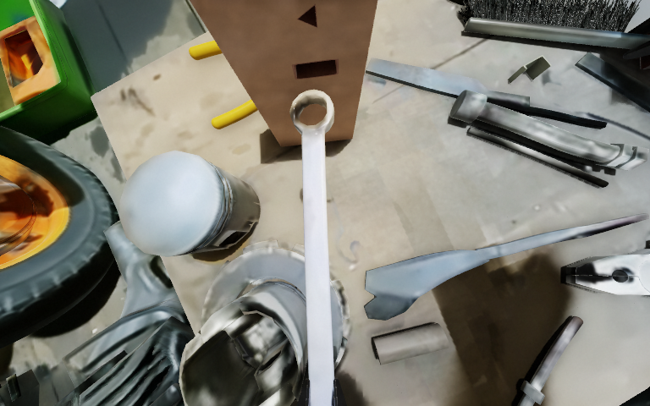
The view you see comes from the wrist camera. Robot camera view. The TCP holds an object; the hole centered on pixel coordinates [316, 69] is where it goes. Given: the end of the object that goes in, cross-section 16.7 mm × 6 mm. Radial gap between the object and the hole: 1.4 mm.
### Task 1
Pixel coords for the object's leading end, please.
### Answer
[312, 94]

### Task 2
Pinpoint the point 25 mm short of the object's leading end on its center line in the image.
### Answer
[314, 156]

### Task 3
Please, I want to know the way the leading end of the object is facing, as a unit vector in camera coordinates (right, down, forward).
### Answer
[-0.03, -1.00, 0.09]

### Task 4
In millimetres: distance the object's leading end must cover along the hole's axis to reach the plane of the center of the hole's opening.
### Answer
22.5 mm

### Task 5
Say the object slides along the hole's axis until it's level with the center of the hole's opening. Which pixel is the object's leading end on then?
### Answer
[307, 43]

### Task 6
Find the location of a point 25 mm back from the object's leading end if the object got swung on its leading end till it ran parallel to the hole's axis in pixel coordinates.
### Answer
[318, 155]

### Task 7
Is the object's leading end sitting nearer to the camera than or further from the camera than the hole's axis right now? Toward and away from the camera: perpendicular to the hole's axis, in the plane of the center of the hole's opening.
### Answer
nearer

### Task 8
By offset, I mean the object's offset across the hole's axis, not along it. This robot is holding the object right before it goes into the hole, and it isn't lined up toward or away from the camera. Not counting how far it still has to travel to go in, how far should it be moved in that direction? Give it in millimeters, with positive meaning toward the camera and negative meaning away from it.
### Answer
-13.7 mm

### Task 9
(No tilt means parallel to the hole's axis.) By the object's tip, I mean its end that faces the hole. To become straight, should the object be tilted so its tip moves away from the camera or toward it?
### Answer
It should be tilted so its tip moves away from the camera.

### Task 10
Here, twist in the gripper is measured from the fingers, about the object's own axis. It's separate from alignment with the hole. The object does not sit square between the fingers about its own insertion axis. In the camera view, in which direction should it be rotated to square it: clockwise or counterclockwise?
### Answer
Clockwise

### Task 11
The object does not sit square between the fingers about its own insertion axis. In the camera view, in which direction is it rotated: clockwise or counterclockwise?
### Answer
Counterclockwise

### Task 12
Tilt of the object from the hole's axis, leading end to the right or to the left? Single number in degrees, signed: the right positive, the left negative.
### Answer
4

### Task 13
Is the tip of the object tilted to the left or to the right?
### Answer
The tip is tilted to the right.
